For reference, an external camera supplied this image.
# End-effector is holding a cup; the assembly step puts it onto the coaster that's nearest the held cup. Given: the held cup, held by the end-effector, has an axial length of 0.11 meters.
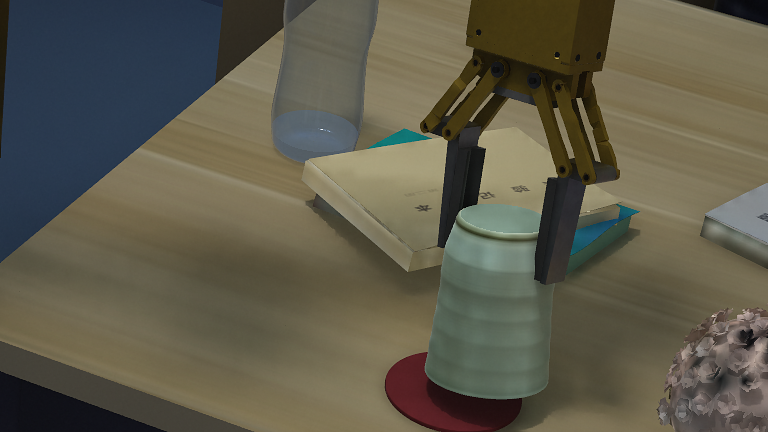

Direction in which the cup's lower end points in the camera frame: [-0.11, 0.94, 0.32]
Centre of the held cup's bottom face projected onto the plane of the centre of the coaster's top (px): [483, 393]
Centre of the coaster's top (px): [453, 390]
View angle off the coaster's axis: 57°
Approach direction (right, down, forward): [-0.12, 0.86, 0.50]
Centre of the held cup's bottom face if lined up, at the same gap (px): [456, 372]
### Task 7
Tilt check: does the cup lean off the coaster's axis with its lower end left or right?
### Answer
Right
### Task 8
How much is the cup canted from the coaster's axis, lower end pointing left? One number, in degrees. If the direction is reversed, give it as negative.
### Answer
-2
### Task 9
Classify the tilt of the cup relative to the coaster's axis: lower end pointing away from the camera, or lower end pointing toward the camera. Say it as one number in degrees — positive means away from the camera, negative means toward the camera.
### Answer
-11
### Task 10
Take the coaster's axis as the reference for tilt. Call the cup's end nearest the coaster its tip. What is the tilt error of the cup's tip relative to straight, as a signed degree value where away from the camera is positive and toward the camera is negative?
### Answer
-11°
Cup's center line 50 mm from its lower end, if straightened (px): [497, 312]
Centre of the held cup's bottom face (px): [486, 375]
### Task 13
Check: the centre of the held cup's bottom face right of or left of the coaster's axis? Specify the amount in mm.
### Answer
Right, 19.7 mm
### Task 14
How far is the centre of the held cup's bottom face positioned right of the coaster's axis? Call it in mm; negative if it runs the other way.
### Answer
19.7
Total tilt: 11°
